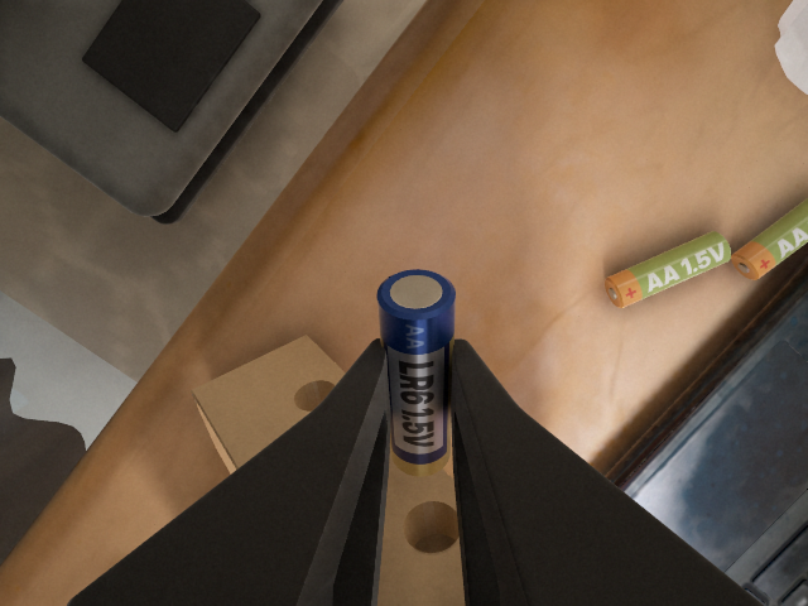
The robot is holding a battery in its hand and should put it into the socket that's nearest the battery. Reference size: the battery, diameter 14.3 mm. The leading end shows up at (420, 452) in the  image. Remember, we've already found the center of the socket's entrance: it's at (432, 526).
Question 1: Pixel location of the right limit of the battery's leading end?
(450, 449)
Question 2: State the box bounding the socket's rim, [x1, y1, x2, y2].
[403, 501, 461, 553]
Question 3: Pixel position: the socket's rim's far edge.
(428, 501)
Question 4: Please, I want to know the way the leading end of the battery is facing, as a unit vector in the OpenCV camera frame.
[0.04, 0.76, 0.65]
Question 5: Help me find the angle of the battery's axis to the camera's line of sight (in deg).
34
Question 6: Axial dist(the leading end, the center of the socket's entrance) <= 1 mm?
no
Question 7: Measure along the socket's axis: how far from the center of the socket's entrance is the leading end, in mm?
24.9 mm
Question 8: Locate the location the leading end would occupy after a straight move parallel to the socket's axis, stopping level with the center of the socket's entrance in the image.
(430, 516)
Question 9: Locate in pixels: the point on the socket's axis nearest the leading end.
(422, 462)
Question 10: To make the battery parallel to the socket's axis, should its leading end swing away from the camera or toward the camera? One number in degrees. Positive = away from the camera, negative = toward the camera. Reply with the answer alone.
-7
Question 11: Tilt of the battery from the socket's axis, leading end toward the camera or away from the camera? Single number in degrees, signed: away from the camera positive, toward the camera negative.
7
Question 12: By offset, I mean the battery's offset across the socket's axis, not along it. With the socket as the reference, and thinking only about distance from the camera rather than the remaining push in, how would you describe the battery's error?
Further from the camera than the target
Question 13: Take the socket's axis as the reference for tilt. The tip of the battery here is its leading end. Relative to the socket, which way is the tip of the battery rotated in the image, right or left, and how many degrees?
Left, 4 degrees
